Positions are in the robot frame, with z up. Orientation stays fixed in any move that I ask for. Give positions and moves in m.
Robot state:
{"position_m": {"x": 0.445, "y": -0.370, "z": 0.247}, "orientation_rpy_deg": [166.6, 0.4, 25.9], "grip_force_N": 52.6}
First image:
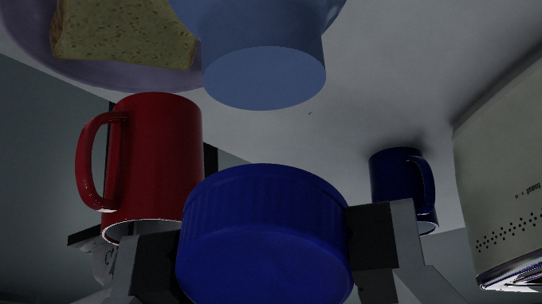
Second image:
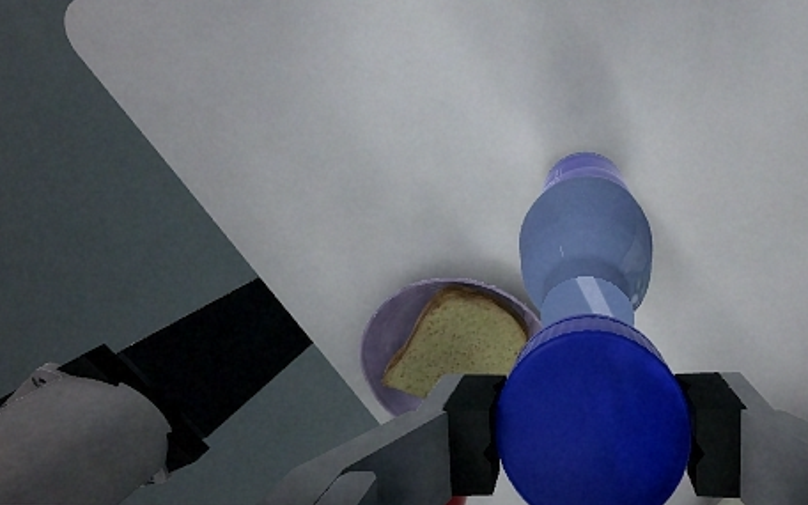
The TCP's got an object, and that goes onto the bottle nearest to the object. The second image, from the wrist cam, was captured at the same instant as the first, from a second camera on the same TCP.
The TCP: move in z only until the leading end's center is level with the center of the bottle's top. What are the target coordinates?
{"x": 0.445, "y": -0.370, "z": 0.204}
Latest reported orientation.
[166.6, 0.4, 25.9]
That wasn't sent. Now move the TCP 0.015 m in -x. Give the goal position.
{"x": 0.430, "y": -0.370, "z": 0.247}
